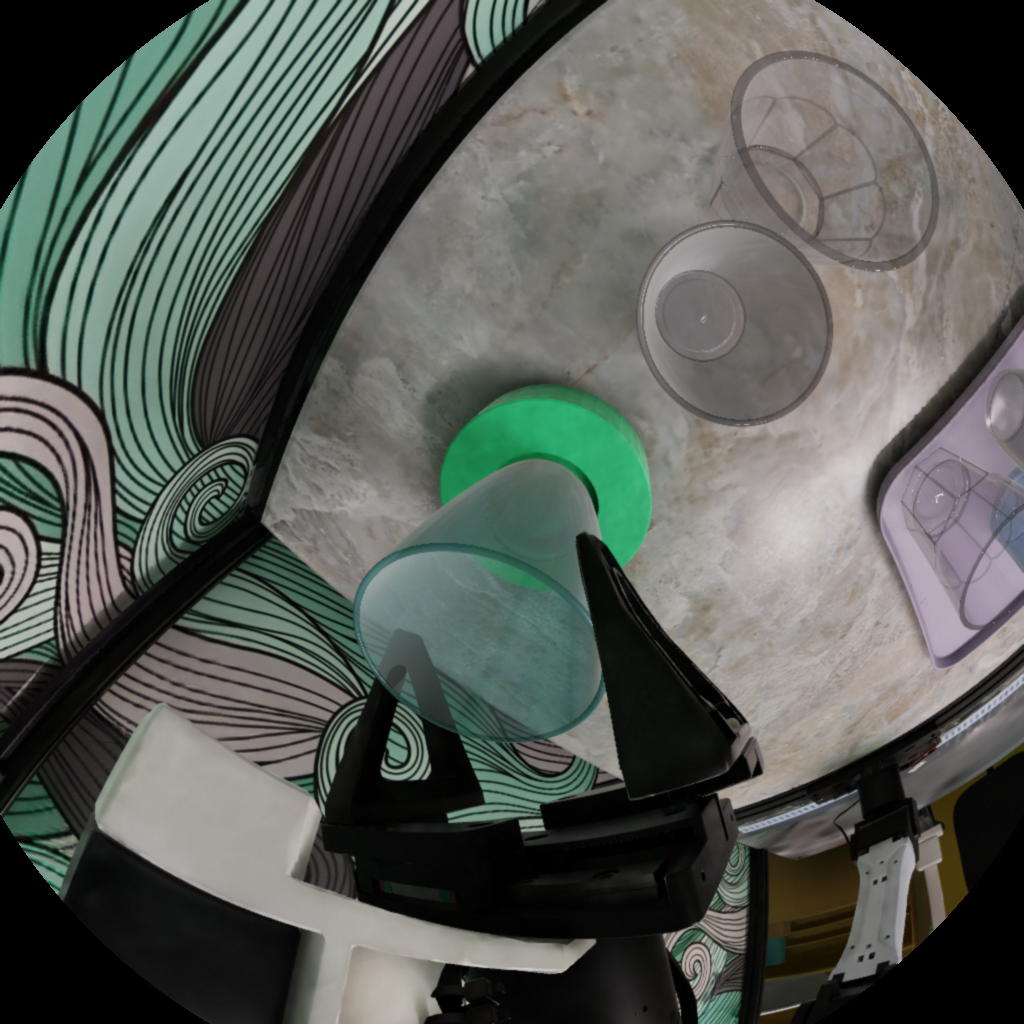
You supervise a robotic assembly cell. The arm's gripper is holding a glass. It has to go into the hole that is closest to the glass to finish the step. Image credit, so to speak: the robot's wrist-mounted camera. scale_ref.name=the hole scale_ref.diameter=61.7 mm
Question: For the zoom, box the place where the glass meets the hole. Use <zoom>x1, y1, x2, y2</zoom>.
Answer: <zoom>300, 400, 700, 800</zoom>
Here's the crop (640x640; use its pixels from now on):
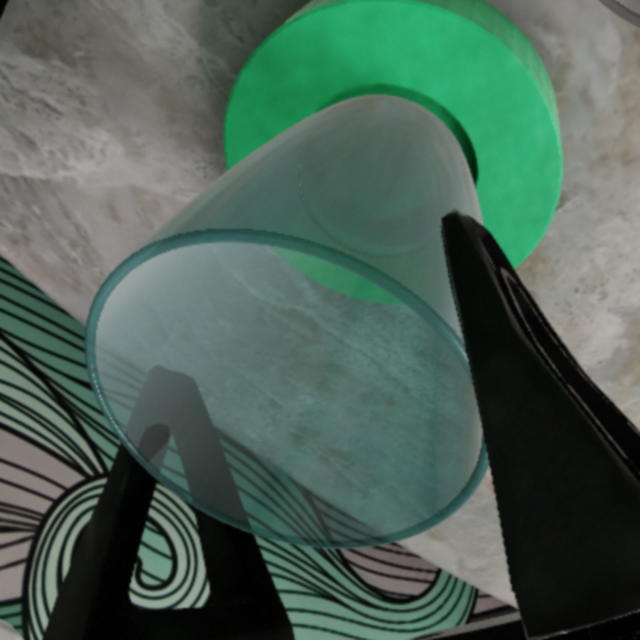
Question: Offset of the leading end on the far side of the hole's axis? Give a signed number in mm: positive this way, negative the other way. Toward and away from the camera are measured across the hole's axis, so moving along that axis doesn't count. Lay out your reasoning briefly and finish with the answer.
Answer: Leading end at x=382, y=175, hole at x=385, y=170
Gap along the axis ≈ 3.3 mm
Pushed straight in, it lands at x=383, y=170
Its miss has a component of 0.7 px away from the camera
Scale that way ≈ 2.58 px/mm
Offset = 0.7 / 2.58 = 0.3 mm
Final answer: 0.3
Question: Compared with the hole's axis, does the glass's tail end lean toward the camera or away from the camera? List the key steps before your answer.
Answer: Leading end at x=382, y=175
50 mm back along its center line: x=350, y=250
If it were straight, that would be at x=345, y=265
The difference has a component of 14.7 px toward the camera
At about 2.94 px/mm, that's 14.7 / 2.94 = 5.0 mm
Its tail end leans asin(5.0 / 50) = 6° that way, so its leading end points away from the camera
Final answer: Toward
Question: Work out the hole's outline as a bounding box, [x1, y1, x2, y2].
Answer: [297, 84, 477, 246]
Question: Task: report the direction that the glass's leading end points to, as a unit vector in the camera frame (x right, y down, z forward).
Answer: [0.22, -0.40, 0.89]
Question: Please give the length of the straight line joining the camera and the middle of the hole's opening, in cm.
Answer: 21.9 cm
